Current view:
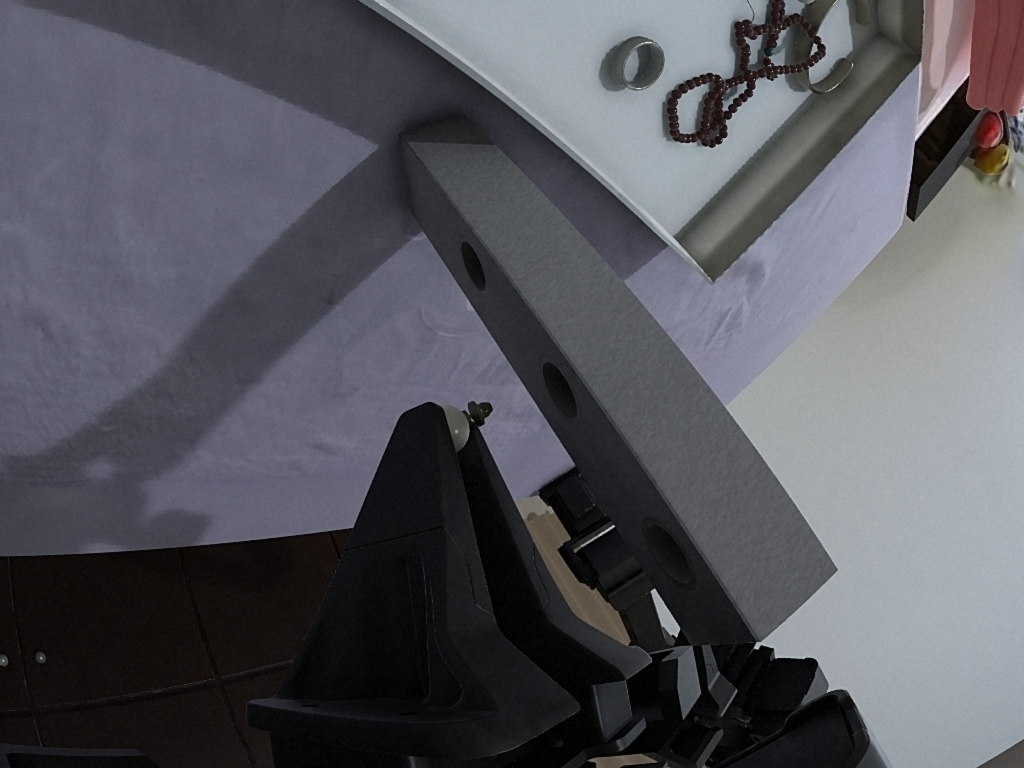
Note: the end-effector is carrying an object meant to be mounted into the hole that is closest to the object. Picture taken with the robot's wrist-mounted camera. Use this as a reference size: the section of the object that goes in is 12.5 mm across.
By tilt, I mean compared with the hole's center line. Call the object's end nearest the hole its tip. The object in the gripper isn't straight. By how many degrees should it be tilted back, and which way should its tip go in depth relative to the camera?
7.9°, tip toward the camera
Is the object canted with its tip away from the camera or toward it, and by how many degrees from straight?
Tip away from the camera, 7.9°
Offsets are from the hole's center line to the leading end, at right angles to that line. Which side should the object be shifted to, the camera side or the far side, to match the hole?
The camera side, 14.4 mm.
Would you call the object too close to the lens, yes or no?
No
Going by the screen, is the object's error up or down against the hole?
The error is up on the screen.
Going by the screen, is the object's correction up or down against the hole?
The correction is down on the screen.
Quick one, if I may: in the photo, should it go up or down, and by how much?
Down, 4.1 mm
